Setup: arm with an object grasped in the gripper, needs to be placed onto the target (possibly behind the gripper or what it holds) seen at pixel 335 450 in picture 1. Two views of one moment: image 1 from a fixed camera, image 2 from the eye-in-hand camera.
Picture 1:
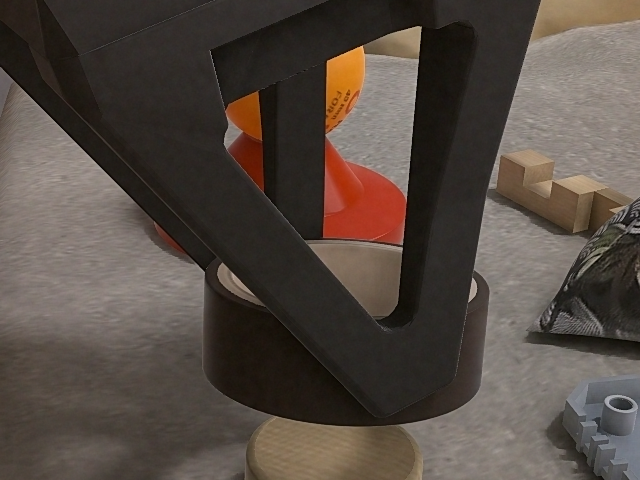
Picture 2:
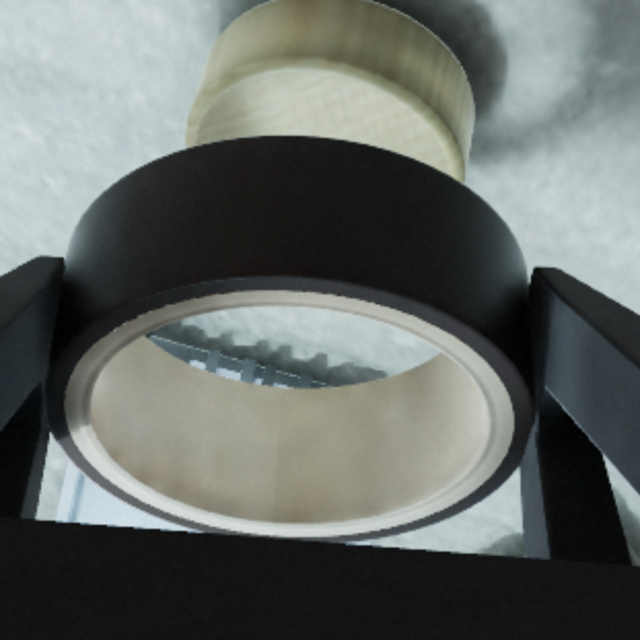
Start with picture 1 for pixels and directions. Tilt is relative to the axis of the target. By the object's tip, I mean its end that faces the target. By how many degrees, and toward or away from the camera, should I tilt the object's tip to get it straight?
9 degrees, away from the camera.
